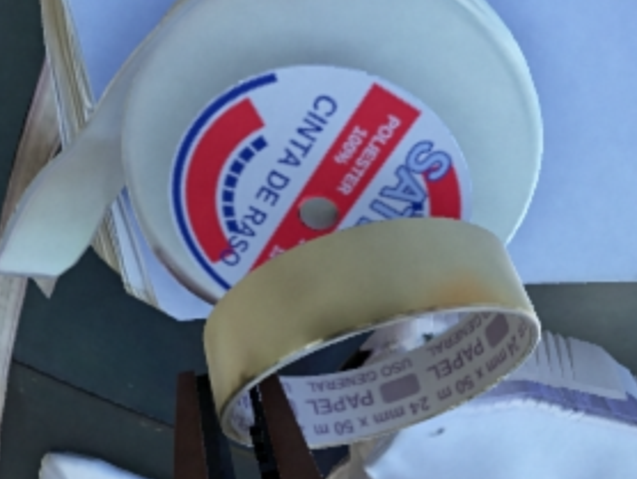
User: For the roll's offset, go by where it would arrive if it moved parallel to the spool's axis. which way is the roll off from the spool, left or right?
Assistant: right
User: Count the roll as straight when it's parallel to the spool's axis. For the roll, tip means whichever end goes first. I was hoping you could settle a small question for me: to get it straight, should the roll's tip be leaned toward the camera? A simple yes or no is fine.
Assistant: No
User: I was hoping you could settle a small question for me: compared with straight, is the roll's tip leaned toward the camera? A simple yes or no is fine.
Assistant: Yes
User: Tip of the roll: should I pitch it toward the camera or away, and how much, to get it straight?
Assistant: Away, 21°
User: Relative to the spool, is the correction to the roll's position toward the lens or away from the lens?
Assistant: Toward the lens
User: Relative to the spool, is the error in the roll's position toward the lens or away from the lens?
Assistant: Away from the lens
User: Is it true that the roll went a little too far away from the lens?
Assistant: Yes
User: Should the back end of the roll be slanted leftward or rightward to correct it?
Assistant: It should be slanted leftward.
